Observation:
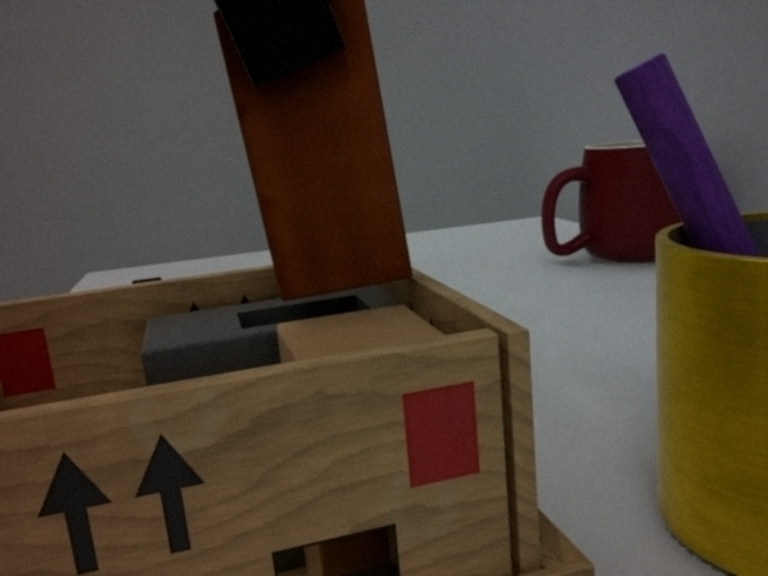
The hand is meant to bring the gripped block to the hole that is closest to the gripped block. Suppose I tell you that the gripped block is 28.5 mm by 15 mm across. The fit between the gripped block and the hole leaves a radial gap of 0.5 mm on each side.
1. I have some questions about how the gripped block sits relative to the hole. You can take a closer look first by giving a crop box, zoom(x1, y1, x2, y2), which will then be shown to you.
zoom(200, 60, 570, 430)
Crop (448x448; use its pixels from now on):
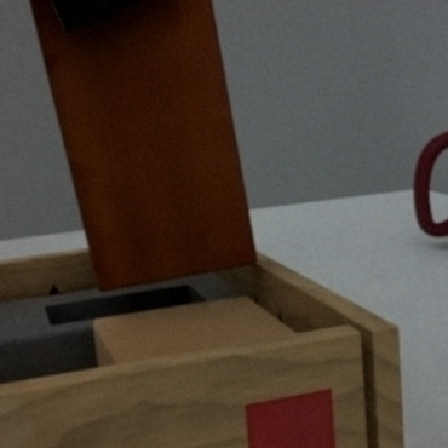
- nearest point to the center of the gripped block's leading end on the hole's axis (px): (119, 264)
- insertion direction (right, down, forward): [0.09, 0.97, 0.22]
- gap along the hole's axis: 7.9 mm
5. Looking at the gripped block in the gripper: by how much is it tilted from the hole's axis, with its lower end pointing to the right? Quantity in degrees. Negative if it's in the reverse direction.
6
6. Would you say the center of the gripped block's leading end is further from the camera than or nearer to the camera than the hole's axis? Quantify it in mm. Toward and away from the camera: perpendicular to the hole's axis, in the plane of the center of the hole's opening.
8.9 mm nearer
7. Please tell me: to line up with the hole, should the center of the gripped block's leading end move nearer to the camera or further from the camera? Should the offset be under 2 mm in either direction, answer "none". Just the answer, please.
further
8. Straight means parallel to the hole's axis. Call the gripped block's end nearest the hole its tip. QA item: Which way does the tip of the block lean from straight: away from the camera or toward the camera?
The tip leans 5° away from the camera.
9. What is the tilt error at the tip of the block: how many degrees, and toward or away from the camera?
5° away from the camera
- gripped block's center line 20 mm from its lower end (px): (156, 160)
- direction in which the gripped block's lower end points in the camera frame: [0.18, 0.93, 0.31]
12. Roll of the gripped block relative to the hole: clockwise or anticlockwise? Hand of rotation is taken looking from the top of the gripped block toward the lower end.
clockwise
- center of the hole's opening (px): (124, 303)
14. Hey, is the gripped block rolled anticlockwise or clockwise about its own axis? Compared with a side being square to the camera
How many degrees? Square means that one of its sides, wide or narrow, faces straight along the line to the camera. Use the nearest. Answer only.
4° clockwise
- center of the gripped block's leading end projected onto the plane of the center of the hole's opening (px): (183, 308)
